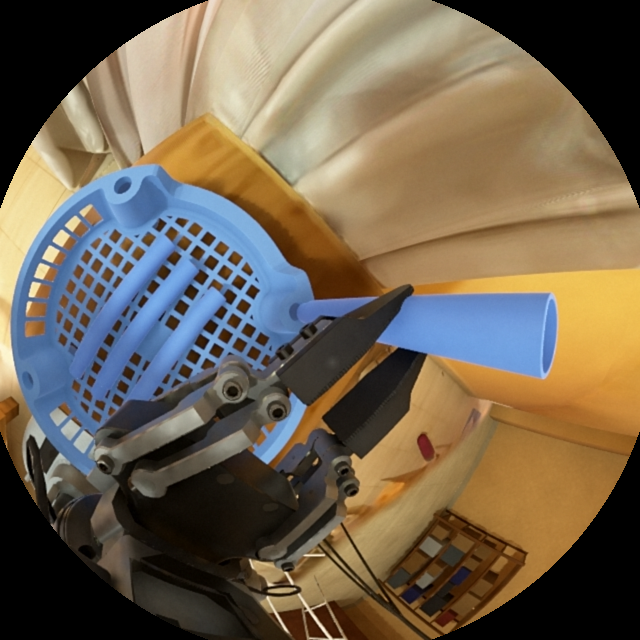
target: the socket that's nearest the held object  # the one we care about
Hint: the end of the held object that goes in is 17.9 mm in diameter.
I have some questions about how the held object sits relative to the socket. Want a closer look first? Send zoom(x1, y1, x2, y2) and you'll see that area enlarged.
zoom(260, 260, 360, 360)
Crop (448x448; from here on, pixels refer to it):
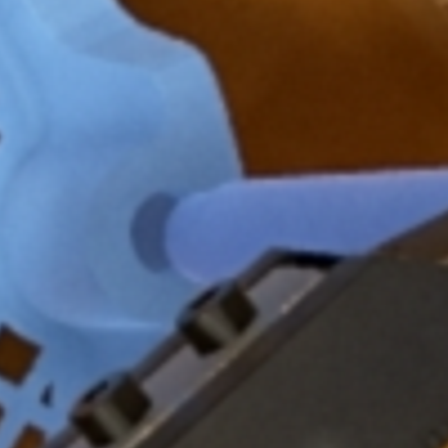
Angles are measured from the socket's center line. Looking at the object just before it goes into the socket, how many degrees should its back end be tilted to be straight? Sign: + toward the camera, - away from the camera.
-5.5°
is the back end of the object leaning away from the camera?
no
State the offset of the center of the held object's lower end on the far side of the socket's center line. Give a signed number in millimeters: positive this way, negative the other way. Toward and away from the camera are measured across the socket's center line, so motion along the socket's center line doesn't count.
+1.7
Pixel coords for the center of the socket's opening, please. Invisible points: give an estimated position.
[172, 232]
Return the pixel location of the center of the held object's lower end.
[206, 237]
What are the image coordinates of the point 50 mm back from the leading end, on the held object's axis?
[309, 245]
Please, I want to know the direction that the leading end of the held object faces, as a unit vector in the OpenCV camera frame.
[-0.37, -0.06, 0.93]
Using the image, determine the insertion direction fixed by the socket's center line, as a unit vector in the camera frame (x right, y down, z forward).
[-0.46, -0.05, 0.89]
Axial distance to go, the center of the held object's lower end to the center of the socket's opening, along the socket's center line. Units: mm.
13.4 mm
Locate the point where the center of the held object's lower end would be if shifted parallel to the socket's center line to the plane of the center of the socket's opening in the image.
[180, 235]
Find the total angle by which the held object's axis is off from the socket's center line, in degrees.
5.6°
